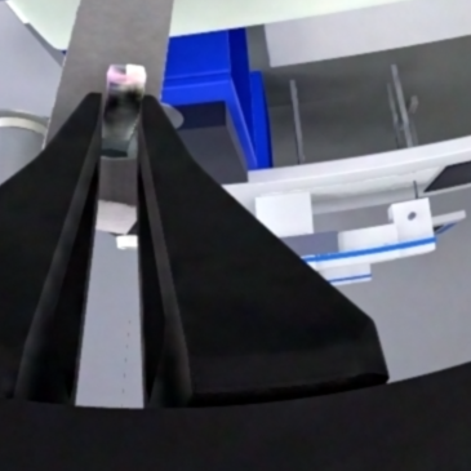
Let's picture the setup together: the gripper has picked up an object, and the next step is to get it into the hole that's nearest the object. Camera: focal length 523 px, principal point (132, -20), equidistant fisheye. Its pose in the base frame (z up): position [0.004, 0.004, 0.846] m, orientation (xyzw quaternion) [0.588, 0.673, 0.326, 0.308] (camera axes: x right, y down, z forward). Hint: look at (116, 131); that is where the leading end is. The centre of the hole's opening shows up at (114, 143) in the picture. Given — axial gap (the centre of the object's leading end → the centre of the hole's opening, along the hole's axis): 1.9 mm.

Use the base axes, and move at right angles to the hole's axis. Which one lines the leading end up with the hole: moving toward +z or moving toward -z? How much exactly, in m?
+z, 0.0024 m

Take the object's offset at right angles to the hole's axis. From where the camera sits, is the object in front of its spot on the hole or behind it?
behind

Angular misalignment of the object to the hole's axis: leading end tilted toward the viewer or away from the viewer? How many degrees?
Toward, 5.3 degrees

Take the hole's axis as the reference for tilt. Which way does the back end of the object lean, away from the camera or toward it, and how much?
Away from the camera, 5.3 degrees.

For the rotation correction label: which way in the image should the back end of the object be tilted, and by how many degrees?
Right, 2.1°

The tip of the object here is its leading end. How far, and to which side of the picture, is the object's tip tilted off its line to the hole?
2.1° to the right

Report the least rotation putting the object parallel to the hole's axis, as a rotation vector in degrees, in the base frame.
[0, 6, -1]
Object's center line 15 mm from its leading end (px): (121, 101)
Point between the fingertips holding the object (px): (120, 114)
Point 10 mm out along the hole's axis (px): (118, 129)
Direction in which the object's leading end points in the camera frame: [-0.10, 0.67, 0.74]
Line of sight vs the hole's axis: 19.2 degrees
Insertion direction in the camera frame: [-0.12, 0.59, 0.80]
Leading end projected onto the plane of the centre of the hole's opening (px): (115, 134)
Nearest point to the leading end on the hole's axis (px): (114, 140)
